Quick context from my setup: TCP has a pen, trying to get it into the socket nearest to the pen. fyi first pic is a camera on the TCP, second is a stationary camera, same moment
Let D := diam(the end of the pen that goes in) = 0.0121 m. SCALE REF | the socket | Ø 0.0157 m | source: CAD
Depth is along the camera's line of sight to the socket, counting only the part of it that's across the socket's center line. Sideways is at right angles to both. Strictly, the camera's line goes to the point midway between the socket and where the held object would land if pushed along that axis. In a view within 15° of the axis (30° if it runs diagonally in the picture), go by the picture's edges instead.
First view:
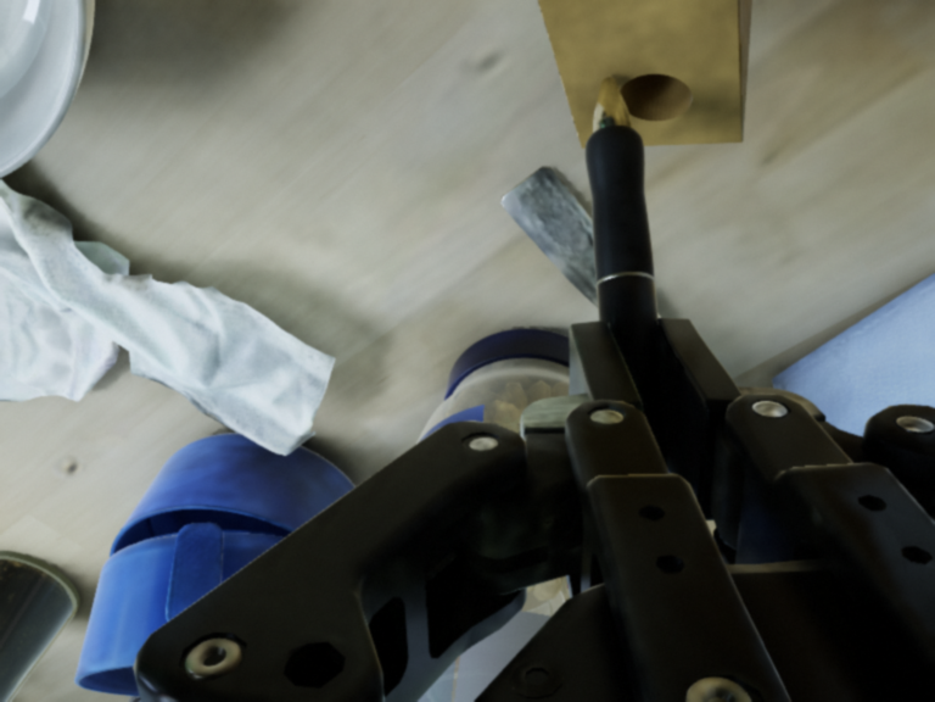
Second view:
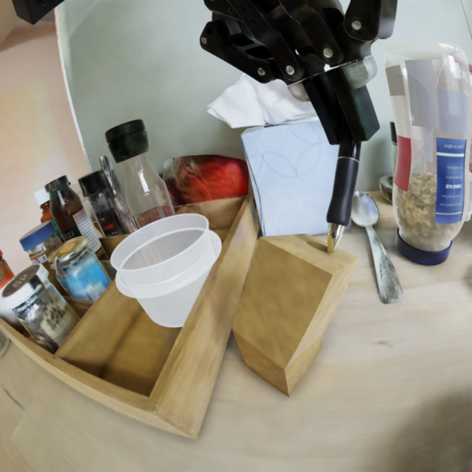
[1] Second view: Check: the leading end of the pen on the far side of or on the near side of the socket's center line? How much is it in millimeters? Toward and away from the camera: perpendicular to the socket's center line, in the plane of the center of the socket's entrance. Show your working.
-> The second view: leading end at [330, 252], socket at [320, 246]
The first view: leading end at [608, 80], socket at [655, 98]
Let g be the gap along the axis, d the offset away from the second view's camera, and s the offset to the right in the second view
s ≈ 6.1 mm
In the second view it looks -1.1 mm out along the axis: 0.98 g + 0.21 d - 0.01 s = -1.1
In the first view it looks -10.1 mm across the axis (right is positive): 0.45 d - 0.89 s = -10.1
Solving: g = 1.2 mm, d = -10.4 mm
Final answer: Near side, 10.4 mm
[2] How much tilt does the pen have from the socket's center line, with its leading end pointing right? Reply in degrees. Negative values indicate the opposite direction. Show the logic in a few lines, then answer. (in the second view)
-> Leading end at [330, 252]
50 mm back along its center line: [348, 155]
If it were straight, that would be at [361, 153]
The difference has a component of 12.2 px left
At about 2.03 px/mm, that's 12.2 / 2.03 = 6.0 mm
Its rear end leans asin(6.0 / 50) = 7° that way, so its leading end points right
Final answer: 7
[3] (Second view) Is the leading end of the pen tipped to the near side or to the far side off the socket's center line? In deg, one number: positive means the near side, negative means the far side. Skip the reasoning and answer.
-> 9
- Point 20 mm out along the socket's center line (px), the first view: [646, 176]
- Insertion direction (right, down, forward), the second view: [-0.25, 0.93, 0.28]
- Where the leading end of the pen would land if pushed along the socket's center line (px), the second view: [329, 255]
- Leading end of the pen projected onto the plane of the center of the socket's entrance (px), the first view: [608, 75]
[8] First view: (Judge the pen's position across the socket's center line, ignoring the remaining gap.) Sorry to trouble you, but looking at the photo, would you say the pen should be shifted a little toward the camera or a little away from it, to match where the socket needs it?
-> away
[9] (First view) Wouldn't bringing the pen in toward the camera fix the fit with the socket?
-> No
